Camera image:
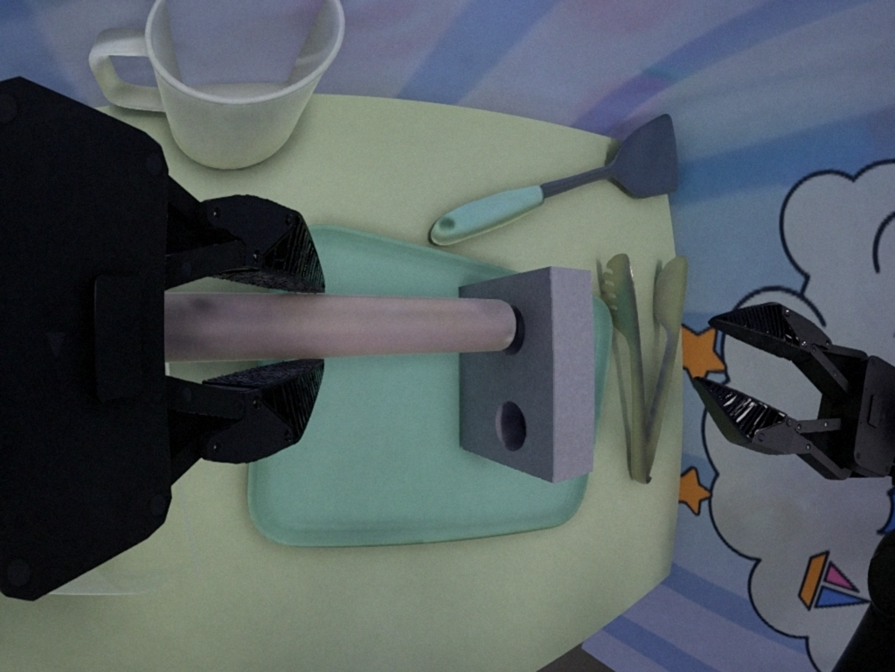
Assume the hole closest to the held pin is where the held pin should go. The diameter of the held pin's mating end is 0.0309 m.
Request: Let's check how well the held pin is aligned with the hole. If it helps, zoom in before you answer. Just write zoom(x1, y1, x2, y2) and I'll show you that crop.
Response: zoom(280, 200, 560, 480)
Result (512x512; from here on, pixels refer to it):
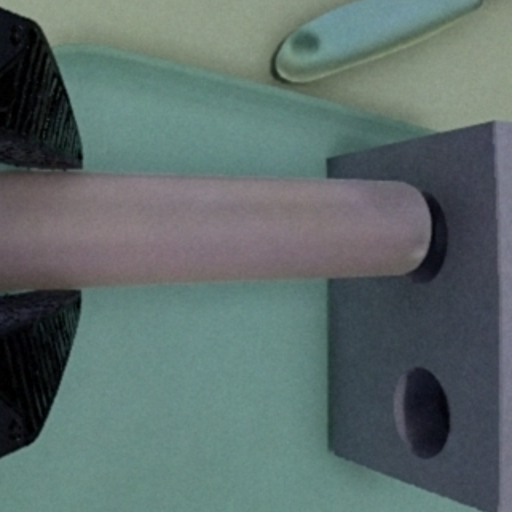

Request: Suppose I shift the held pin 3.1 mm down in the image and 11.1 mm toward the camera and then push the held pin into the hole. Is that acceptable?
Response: No. That move goes the wrong way. Tilt the held pin's rear end 4 deg away from the camera, pivoting on its leading end. Shift the held pin 3.1 mm down in the image and 11.1 mm away from the camera. Then push it straight in.

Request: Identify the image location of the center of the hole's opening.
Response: (417, 237)

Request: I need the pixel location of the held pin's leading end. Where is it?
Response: (403, 228)

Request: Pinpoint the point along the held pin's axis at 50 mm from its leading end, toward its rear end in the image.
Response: (270, 228)

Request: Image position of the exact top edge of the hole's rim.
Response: (416, 188)

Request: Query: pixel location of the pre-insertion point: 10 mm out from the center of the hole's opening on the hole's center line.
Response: (393, 237)

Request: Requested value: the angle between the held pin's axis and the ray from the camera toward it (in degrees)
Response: 50 deg

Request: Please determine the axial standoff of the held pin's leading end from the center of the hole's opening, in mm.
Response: 13.7 mm

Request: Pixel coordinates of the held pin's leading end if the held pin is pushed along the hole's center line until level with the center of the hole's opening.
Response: (436, 228)

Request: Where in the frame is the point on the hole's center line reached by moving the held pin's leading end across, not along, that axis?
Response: (384, 237)
